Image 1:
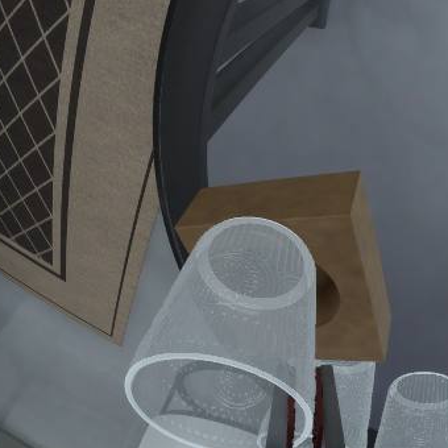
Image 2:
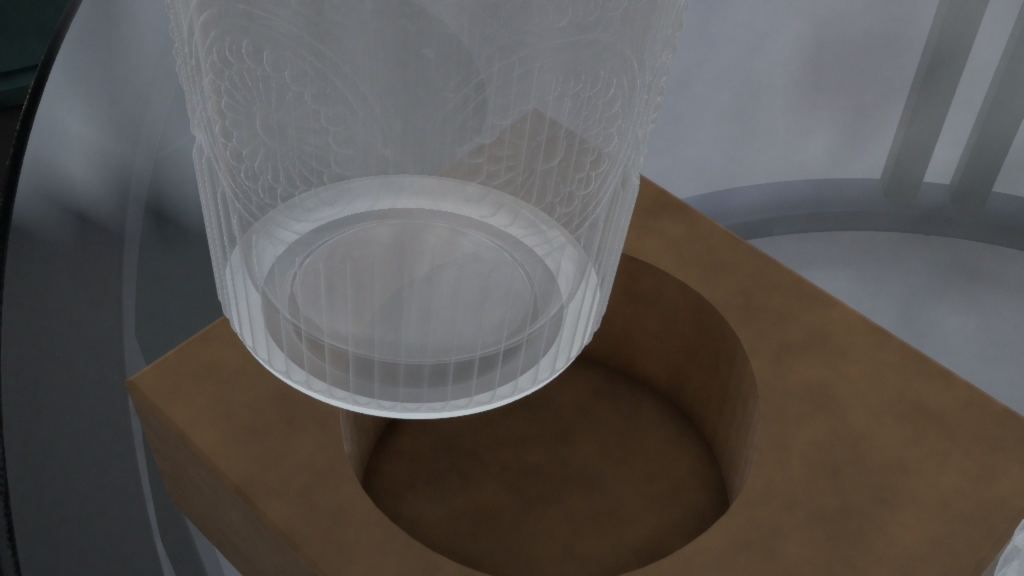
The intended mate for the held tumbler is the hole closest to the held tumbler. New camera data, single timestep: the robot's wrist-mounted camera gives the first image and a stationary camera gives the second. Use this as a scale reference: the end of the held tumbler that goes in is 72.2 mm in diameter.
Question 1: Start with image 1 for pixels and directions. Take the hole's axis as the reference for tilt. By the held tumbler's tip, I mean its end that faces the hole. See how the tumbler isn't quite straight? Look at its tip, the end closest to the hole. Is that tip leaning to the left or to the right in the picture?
Left

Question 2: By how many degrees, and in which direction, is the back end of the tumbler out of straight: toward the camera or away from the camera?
8°, toward the camera

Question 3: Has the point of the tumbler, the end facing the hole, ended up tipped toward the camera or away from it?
Away from it

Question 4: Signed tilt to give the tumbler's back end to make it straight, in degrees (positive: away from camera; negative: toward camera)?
+8°

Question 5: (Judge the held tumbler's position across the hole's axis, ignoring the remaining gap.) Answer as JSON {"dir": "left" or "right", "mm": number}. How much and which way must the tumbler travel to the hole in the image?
{"dir": "right", "mm": 20.0}

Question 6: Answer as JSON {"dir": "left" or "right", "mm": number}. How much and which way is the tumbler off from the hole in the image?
{"dir": "left", "mm": 20.0}

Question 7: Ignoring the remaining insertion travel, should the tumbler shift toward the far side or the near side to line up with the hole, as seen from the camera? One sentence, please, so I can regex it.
It should shift toward the far side.

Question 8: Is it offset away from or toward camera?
Toward

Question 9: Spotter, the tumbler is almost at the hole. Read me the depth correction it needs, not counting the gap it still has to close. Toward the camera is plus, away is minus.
-22.1 mm
